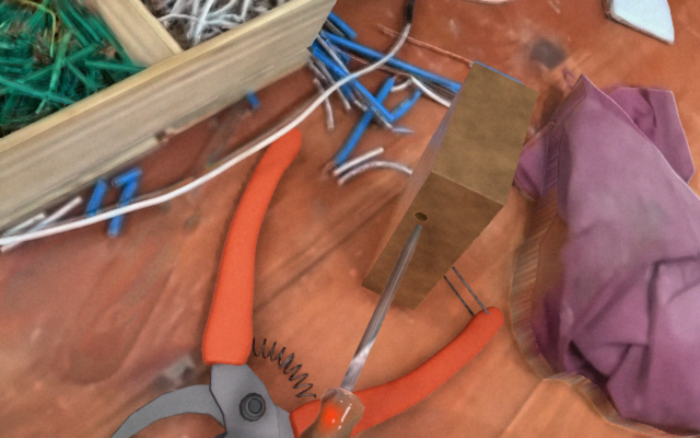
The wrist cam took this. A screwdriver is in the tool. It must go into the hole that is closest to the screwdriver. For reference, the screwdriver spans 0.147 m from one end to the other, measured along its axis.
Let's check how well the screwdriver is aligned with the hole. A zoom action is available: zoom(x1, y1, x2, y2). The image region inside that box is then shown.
zoom(370, 180, 500, 310)
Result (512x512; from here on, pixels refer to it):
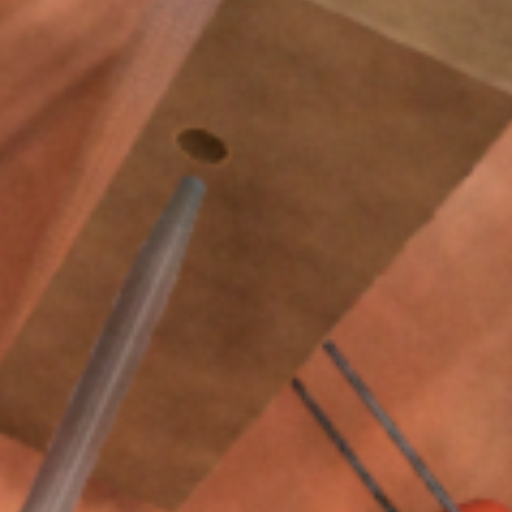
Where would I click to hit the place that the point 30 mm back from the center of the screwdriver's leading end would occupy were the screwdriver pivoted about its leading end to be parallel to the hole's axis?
(93, 443)
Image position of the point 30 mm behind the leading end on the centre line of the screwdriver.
(71, 460)
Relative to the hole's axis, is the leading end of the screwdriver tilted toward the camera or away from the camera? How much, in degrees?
toward, 10°
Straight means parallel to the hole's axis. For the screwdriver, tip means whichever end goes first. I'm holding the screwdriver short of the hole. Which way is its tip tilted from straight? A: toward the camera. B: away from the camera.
A
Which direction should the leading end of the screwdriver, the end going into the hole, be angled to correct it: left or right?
left
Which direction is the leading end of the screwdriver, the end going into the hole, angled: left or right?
right
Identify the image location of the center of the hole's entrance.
(202, 145)
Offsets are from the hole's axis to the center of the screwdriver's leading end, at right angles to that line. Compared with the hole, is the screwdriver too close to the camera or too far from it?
Too close
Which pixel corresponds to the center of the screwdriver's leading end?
(193, 182)
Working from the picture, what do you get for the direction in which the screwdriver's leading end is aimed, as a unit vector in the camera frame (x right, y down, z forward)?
[0.41, -0.82, 0.39]
